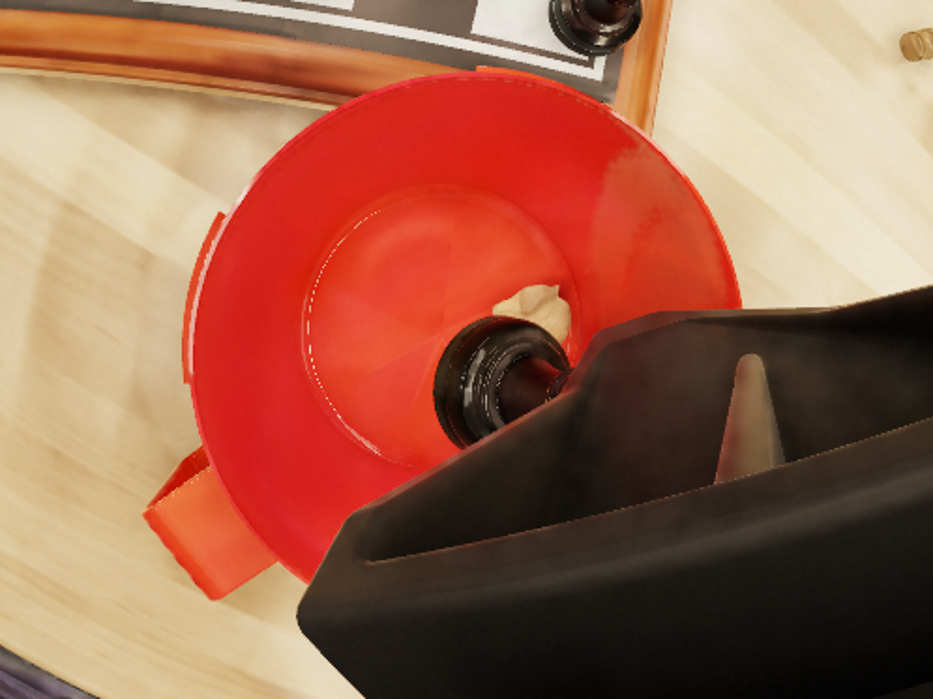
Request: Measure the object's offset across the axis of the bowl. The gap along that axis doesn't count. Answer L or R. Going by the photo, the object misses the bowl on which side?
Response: L
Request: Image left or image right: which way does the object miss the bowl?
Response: Image left
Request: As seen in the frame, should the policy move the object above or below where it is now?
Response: Above
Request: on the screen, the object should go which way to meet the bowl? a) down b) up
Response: b
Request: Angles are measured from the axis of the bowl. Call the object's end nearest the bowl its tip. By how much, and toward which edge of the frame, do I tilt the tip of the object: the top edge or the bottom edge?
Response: 3° toward the top edge
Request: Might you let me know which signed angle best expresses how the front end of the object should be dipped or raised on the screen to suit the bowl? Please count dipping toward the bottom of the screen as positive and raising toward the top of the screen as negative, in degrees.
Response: -3°
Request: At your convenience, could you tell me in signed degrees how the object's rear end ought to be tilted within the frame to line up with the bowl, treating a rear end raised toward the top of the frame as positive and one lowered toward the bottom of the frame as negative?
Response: -3°
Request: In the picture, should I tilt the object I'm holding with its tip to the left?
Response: No
